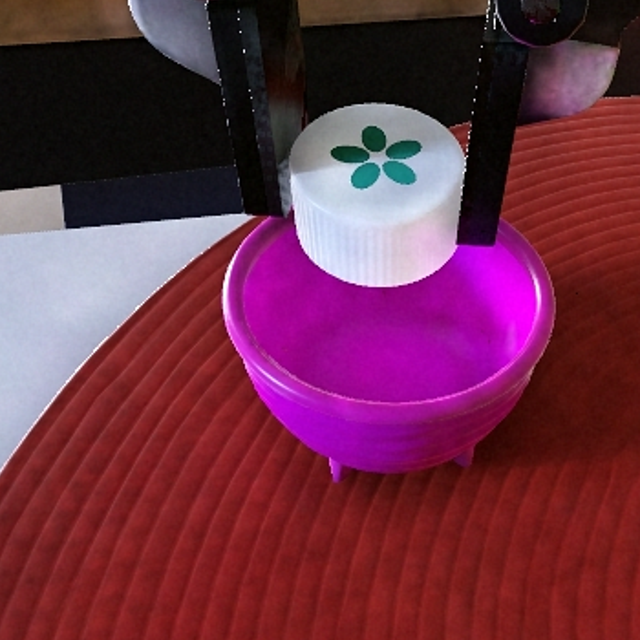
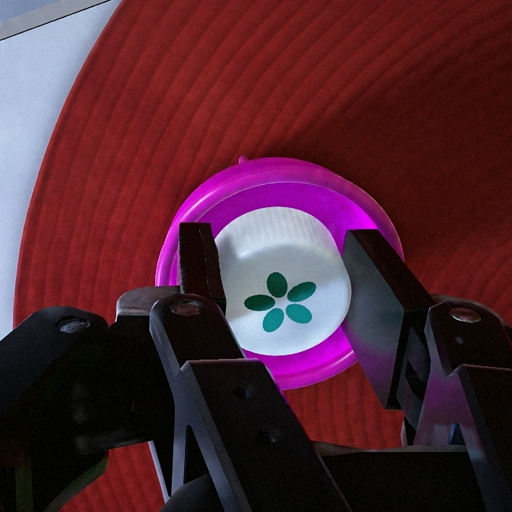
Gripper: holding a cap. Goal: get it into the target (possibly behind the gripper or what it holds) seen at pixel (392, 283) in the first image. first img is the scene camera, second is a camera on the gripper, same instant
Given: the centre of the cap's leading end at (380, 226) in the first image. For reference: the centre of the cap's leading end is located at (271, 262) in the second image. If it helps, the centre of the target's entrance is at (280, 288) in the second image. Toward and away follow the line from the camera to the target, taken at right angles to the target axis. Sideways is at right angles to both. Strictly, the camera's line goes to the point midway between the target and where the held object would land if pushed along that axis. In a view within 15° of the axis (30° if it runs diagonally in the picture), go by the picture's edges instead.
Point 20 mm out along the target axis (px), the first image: (393, 192)
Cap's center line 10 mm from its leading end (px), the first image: (379, 185)
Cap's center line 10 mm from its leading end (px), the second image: (277, 287)
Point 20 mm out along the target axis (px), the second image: (295, 331)
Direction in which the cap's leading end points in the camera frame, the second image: [0.00, -0.51, 0.86]
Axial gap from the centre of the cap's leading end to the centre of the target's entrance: 5 mm
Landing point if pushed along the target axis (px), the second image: (267, 253)
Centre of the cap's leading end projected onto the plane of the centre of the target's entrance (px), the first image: (380, 247)

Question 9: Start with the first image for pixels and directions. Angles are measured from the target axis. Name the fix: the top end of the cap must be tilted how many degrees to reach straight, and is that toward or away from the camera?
6.2 degrees away from the camera

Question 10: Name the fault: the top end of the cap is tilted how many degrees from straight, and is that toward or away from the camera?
6.2 degrees toward the camera

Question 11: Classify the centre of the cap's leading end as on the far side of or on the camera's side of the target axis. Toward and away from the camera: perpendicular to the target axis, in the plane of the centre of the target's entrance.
Far side

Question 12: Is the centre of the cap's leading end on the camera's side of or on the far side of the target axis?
Far side
